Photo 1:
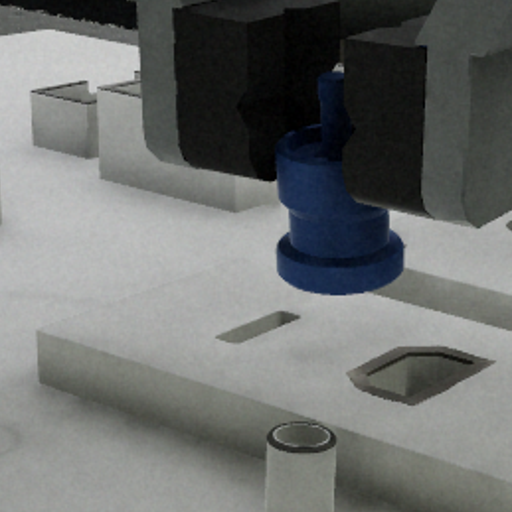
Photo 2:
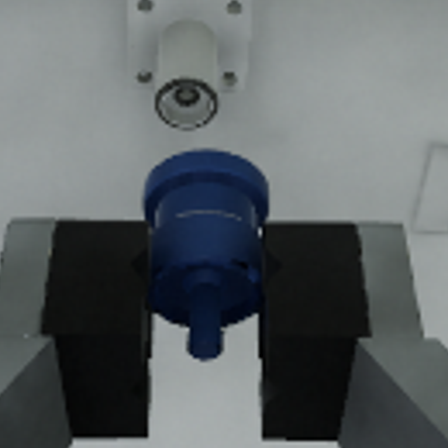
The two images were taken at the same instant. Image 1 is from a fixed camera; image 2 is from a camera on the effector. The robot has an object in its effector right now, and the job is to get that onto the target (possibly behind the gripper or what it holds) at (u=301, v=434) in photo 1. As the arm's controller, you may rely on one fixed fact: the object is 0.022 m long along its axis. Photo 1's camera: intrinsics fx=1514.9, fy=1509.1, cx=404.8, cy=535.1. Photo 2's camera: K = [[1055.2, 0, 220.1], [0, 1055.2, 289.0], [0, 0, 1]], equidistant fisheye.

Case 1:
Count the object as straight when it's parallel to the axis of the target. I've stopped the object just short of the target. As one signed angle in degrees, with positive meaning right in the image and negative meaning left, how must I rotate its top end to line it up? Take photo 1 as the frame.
4°

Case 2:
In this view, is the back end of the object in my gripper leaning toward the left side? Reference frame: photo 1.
Yes

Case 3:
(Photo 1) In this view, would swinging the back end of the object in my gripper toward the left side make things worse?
Yes

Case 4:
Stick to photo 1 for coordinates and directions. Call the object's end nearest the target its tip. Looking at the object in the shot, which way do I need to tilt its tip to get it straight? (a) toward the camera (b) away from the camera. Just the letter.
a

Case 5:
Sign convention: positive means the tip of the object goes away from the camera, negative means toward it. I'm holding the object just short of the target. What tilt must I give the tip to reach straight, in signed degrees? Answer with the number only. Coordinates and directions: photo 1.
-6

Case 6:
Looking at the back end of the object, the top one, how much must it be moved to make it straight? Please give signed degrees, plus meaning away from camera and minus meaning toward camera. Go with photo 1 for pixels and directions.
+6°

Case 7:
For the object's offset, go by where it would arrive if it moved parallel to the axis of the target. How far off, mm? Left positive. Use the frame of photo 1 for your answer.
-3.8 mm

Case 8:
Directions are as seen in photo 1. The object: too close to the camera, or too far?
Too far

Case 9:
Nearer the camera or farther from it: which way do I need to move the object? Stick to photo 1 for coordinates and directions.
Nearer the camera.

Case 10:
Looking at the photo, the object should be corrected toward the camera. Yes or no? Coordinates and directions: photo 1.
Yes
